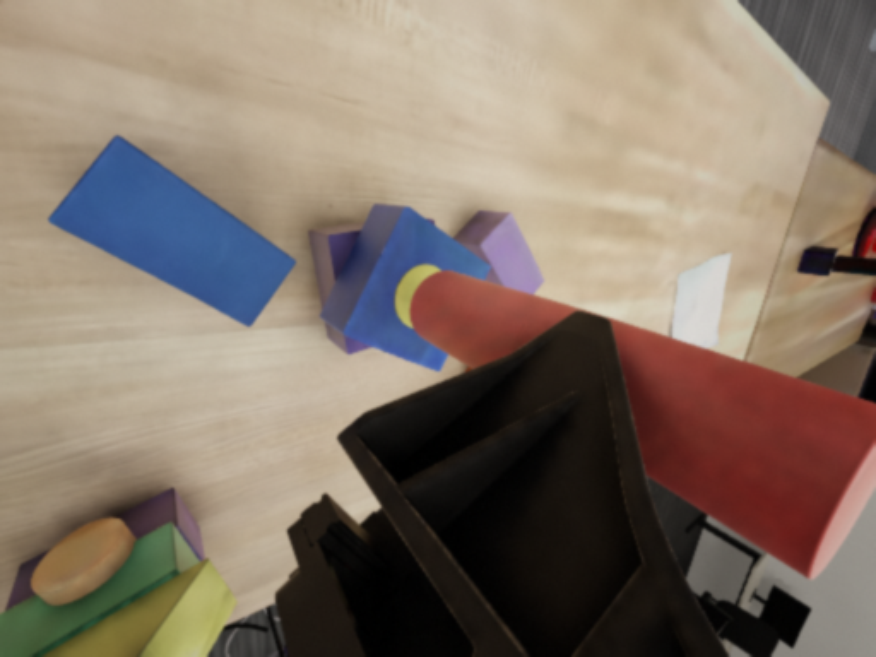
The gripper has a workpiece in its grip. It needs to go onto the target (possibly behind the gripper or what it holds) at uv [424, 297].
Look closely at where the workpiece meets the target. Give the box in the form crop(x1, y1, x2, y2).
crop(380, 60, 840, 520)
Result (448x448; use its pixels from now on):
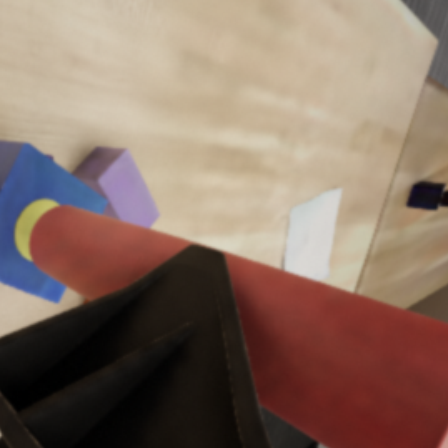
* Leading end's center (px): (61, 240)
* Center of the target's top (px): (43, 231)
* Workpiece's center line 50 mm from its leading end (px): (125, 270)
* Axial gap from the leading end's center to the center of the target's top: 33 mm
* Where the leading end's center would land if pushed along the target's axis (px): (28, 226)
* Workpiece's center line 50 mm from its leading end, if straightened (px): (131, 269)
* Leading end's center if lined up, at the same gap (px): (76, 244)
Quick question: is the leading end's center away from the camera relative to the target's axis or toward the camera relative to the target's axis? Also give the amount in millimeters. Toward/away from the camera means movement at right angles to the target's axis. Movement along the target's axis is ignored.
Toward, 11 mm
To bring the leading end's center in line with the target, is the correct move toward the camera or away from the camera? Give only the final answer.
Away
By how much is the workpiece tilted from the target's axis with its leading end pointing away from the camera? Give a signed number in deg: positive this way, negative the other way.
3
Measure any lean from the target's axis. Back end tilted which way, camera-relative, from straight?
Toward the camera.
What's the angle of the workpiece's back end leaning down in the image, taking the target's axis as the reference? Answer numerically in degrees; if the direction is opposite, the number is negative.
2
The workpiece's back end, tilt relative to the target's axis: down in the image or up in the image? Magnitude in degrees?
Down, 2°
